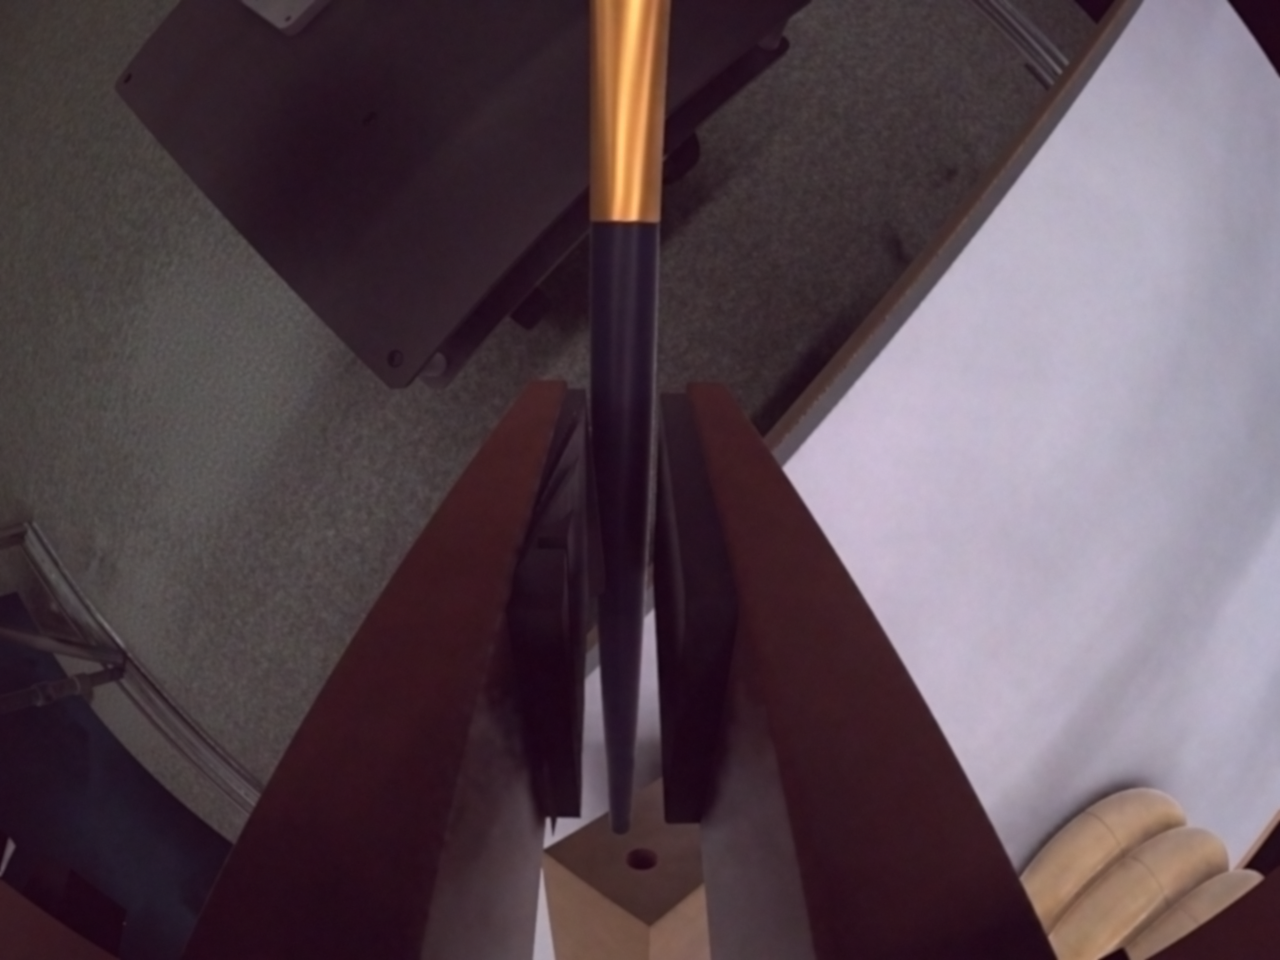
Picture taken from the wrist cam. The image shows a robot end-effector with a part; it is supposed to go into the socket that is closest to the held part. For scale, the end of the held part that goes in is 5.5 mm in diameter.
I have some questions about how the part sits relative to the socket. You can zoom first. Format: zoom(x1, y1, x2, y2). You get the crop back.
zoom(500, 670, 720, 890)
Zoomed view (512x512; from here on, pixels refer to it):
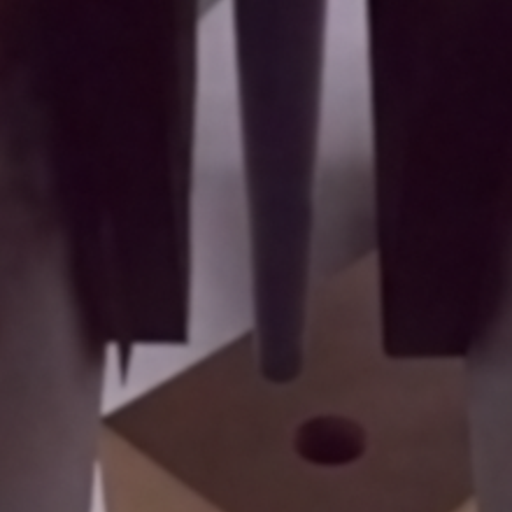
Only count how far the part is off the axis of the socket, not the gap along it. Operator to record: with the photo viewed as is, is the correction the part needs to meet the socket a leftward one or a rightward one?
Rightward
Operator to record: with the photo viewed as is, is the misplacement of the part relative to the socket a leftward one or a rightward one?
Leftward
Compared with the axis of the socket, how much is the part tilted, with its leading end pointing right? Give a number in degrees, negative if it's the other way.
-1
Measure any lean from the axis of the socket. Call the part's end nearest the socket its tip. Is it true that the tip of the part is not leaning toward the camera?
Yes
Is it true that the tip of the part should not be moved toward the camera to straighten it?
No
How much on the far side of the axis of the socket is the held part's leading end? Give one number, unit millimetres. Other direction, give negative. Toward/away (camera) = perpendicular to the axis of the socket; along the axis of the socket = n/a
-3.5
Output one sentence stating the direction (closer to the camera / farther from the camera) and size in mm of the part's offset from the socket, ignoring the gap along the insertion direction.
The part is 3.5 mm closer to the camera.
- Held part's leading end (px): [280, 372]
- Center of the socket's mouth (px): [330, 440]
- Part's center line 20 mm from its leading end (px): [280, 249]
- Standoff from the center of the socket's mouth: 12.4 mm
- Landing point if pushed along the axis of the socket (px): [282, 465]
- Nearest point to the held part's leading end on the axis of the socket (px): [331, 347]
